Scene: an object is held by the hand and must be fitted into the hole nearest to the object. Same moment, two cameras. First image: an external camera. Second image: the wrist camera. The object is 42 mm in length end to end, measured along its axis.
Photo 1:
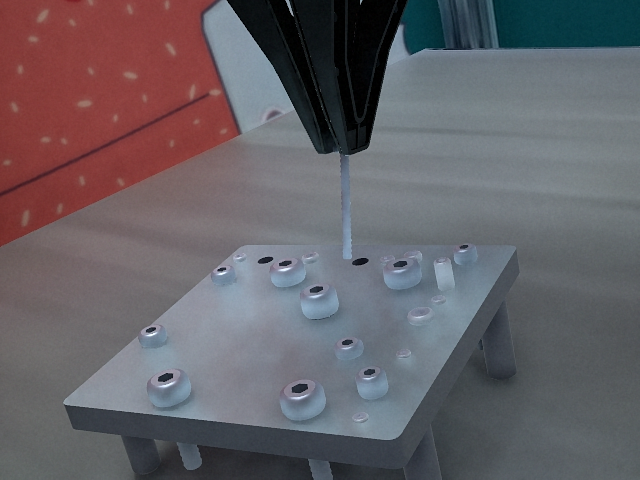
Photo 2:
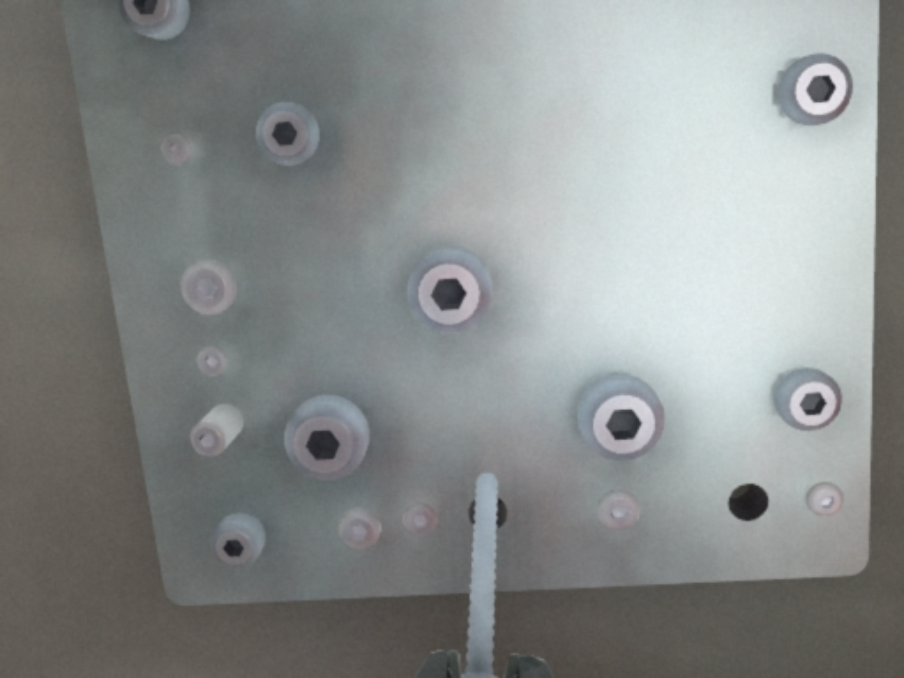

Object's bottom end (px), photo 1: (347, 258)
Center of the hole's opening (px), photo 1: (360, 261)
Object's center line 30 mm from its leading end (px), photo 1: (345, 172)
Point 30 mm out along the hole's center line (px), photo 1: (343, 184)
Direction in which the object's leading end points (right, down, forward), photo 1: [0.03, 0.99, 0.13]
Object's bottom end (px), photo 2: (487, 479)
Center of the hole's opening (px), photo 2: (487, 513)
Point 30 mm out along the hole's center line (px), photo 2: (485, 613)
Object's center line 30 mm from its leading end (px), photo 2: (480, 641)
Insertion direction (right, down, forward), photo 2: [0.05, -0.22, 0.97]
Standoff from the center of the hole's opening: 0.0050 m
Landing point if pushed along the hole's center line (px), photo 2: (487, 467)
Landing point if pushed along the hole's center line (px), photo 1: (350, 271)
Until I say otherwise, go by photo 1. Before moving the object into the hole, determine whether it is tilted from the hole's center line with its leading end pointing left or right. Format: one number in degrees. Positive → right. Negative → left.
-11
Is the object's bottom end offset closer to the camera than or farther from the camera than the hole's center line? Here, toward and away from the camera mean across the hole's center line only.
Closer
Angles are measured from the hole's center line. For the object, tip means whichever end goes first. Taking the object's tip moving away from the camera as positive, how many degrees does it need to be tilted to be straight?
15°
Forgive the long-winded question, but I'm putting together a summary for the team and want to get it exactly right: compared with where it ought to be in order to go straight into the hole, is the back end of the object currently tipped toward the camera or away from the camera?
Away
